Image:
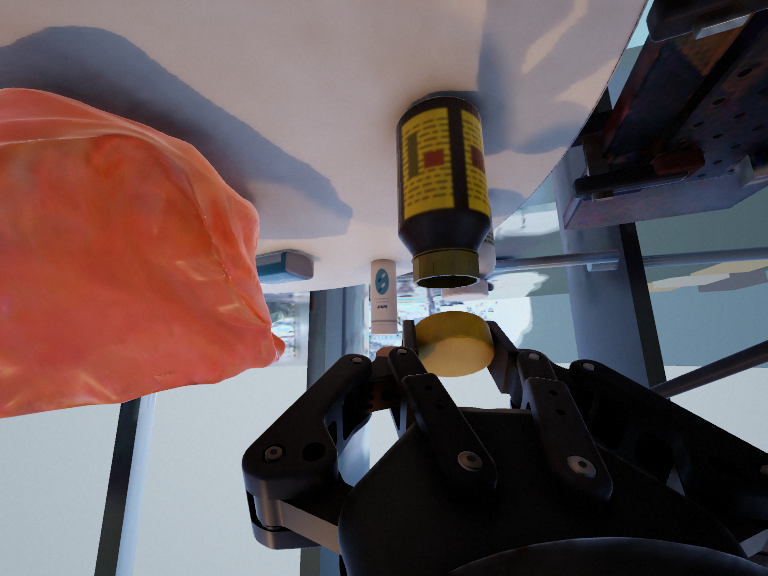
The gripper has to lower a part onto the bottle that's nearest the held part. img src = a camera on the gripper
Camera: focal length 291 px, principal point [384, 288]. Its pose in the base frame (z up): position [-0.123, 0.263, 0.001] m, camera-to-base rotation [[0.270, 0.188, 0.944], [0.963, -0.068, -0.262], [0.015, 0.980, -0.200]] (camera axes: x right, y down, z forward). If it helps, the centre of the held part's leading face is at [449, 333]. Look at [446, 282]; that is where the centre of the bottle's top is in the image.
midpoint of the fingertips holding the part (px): [446, 334]

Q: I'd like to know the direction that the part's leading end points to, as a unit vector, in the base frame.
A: [0.51, -0.09, -0.85]

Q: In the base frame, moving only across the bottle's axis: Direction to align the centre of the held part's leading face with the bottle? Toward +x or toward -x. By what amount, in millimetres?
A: Unclear from this view: probably between 9.0 mm -x and 2.0 mm +x. A closer look or another angle would help.

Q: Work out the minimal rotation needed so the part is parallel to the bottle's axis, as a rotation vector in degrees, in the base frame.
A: [6, 31, 0]

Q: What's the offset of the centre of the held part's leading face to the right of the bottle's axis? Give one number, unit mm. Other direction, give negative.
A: +0.1
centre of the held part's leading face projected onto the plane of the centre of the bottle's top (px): [446, 284]

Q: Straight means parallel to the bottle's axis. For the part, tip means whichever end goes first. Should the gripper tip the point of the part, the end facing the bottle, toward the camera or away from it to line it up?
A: Toward the camera

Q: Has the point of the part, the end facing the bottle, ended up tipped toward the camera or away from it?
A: Away from it

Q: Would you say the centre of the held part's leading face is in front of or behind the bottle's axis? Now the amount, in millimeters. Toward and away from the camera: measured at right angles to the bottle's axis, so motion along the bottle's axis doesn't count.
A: Hard to tell from this view: somewhere between 0.0 mm and 11.0 mm behind. A closer look or another angle would help.
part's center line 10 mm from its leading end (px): [451, 349]
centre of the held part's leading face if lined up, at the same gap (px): [449, 332]
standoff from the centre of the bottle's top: 27.3 mm
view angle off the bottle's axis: 78°
